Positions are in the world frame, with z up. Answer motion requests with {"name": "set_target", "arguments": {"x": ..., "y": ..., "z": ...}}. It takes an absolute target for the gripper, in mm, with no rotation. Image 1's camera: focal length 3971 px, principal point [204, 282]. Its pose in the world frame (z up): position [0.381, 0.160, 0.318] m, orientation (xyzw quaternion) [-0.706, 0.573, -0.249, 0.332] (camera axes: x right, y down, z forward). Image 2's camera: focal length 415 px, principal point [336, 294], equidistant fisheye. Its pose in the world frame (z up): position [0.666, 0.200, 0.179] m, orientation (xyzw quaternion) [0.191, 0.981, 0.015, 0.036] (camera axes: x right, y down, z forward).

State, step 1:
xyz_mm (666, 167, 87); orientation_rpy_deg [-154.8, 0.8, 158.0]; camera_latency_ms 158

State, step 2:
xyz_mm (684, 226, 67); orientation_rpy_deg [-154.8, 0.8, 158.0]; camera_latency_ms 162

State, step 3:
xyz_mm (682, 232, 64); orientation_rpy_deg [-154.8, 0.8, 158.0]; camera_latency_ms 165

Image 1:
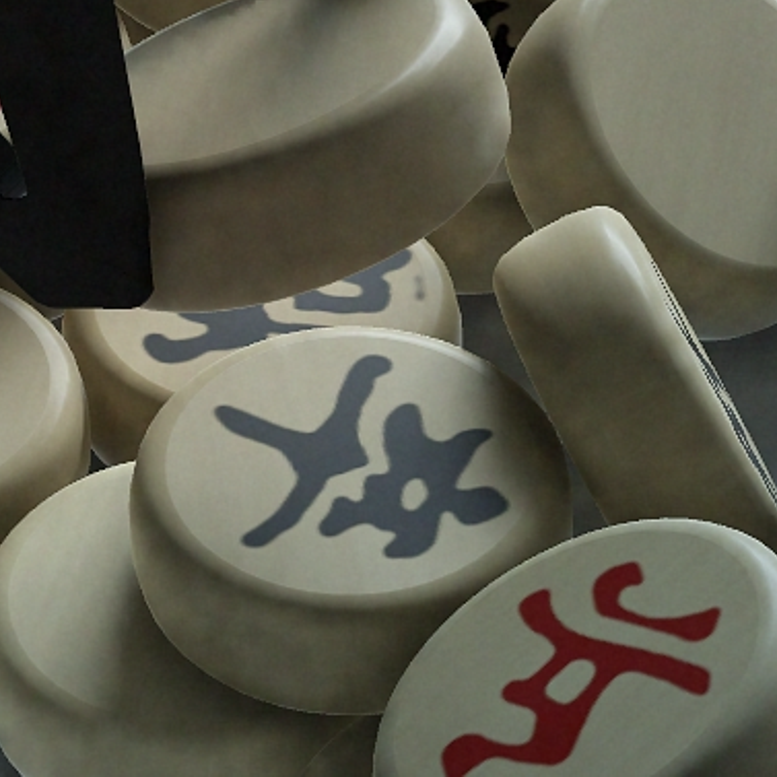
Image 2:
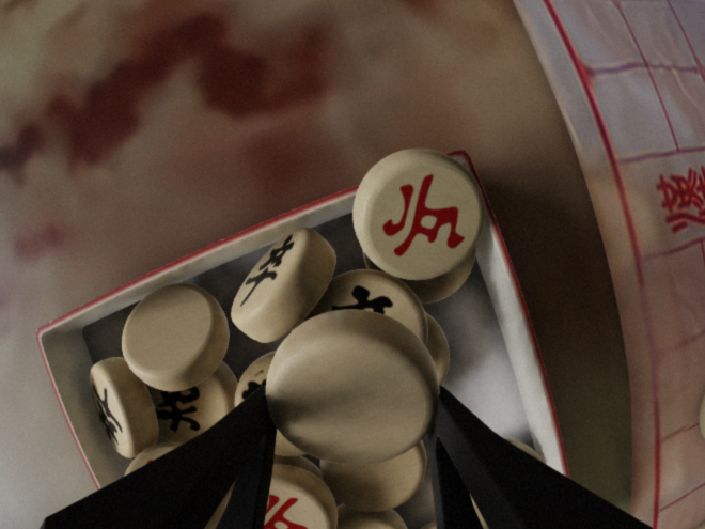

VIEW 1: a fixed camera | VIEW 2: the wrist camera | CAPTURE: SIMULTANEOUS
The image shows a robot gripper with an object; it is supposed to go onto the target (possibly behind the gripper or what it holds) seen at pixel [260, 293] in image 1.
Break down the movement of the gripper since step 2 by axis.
(-2, 6, -3)
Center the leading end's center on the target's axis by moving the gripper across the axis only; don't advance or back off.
{"name": "set_target", "arguments": {"x": 718, "y": 245, "z": 64}}
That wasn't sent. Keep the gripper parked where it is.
{"name": "set_target", "arguments": {"x": 682, "y": 232, "z": 64}}
